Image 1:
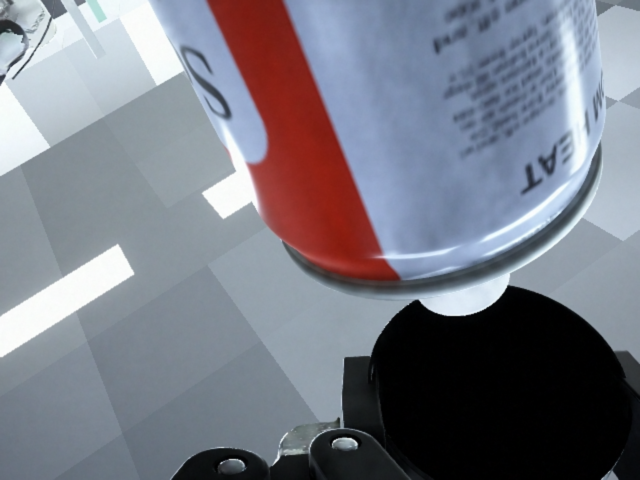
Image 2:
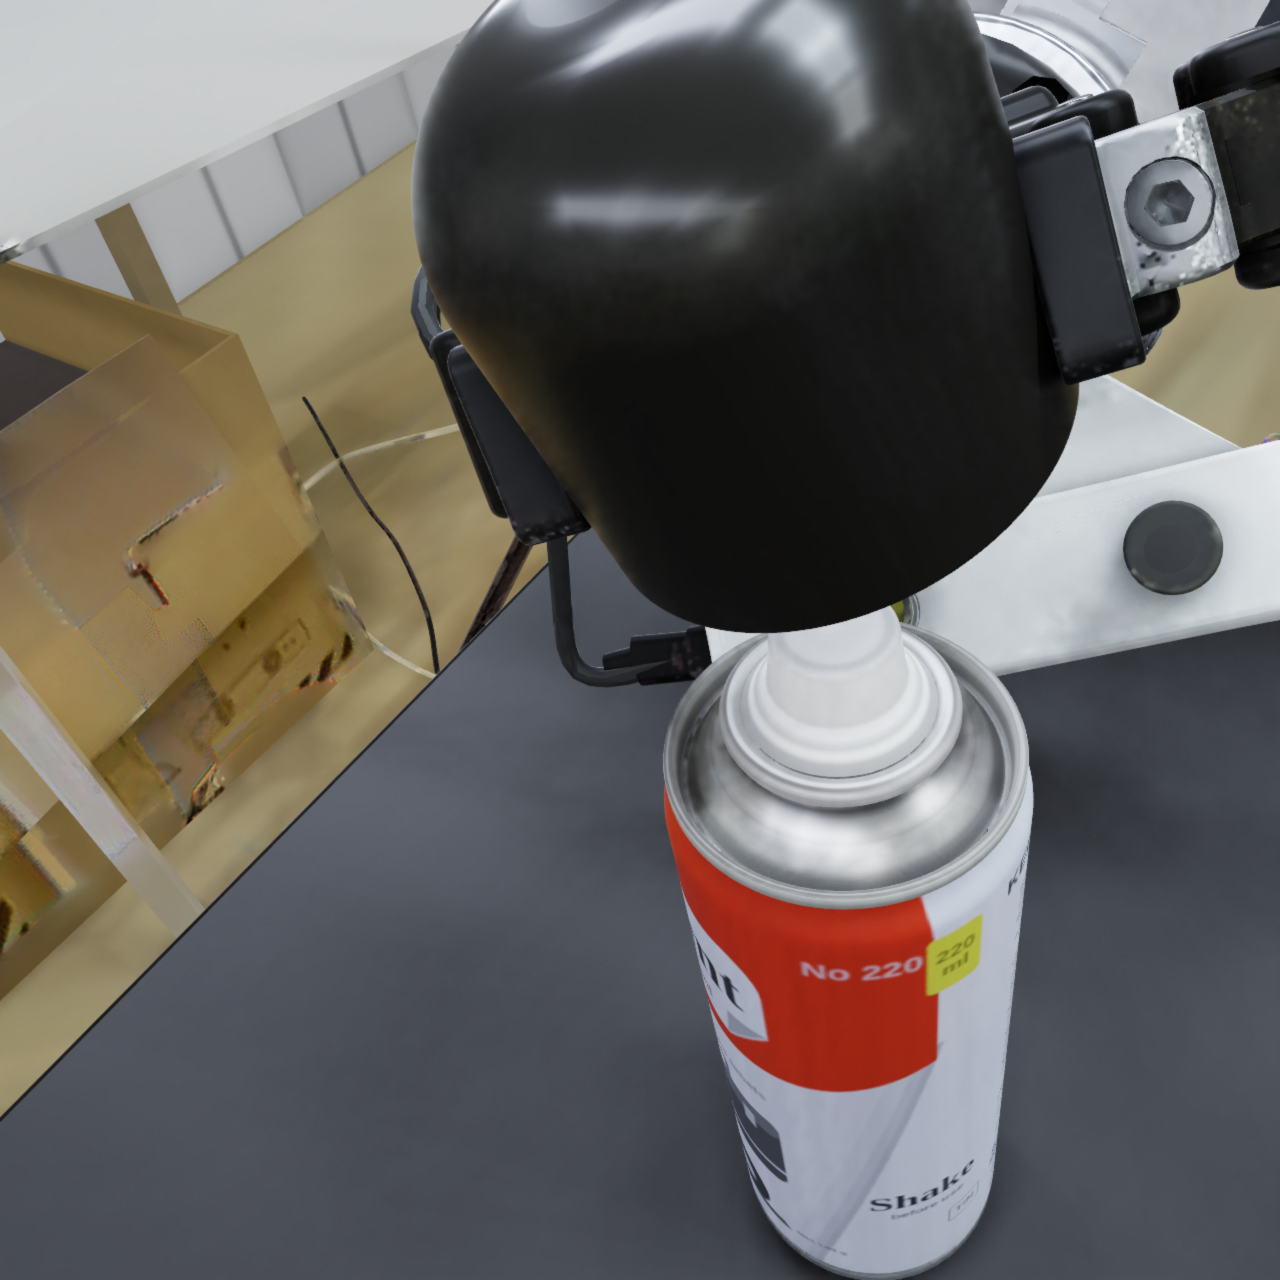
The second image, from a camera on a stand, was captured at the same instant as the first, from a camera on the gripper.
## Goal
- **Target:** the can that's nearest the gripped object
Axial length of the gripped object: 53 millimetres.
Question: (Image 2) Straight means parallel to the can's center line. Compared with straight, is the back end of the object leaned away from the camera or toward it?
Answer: Toward the camera

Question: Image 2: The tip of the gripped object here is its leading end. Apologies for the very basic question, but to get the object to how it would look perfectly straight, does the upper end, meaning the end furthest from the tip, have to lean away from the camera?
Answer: Yes

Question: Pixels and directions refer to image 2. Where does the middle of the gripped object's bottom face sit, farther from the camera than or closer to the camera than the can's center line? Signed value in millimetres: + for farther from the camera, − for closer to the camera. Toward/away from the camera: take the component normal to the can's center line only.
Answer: -1.5

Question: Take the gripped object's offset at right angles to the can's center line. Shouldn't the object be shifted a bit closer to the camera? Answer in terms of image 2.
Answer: No

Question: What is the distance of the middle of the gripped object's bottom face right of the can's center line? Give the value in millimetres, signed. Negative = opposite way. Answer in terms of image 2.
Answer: 0.5

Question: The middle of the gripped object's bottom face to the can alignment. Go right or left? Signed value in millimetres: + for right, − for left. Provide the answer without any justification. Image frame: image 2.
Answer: -0.5

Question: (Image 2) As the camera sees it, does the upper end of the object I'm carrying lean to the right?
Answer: No
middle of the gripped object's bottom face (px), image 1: x=496, y=381
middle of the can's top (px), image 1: x=462, y=282
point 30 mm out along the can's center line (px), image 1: x=493, y=383
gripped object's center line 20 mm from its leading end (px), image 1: x=484, y=429
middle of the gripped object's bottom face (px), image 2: x=826, y=434
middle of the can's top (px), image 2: x=834, y=627
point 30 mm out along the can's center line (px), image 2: x=821, y=436
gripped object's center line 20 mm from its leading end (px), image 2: x=756, y=293
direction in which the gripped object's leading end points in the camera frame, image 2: [0.44, 0.57, 0.69]
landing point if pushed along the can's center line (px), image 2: x=838, y=635
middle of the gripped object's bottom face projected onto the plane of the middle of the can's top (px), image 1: x=464, y=275

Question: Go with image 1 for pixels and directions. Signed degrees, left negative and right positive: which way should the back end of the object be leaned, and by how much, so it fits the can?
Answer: +16°
